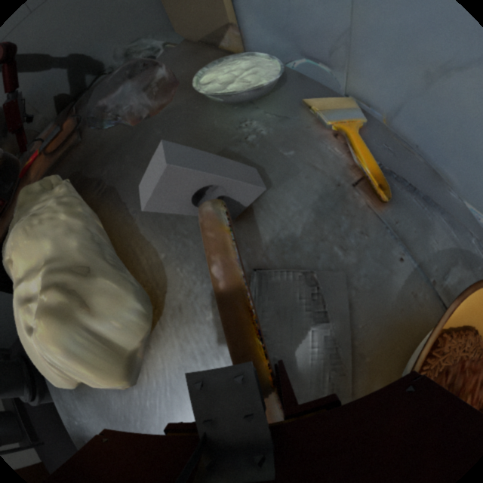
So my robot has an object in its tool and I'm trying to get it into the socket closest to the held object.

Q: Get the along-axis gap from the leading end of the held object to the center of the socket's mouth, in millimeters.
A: 6.8 mm
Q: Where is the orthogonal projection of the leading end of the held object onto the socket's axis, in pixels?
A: (211, 202)
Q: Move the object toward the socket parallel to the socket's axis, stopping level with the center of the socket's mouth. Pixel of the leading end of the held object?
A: (209, 199)
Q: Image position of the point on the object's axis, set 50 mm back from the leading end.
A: (224, 257)
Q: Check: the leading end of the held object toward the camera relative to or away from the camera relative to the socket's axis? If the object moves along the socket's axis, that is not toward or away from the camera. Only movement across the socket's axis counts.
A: away
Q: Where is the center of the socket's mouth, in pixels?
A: (209, 196)
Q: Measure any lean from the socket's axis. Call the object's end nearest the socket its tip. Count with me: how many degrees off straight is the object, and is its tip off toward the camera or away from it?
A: 2.2 degrees, toward the camera.
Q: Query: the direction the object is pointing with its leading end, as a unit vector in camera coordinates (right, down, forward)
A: [-0.26, -0.90, 0.34]
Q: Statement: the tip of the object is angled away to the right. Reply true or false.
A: true
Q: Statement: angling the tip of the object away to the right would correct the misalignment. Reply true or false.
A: false
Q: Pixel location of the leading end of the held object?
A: (211, 205)
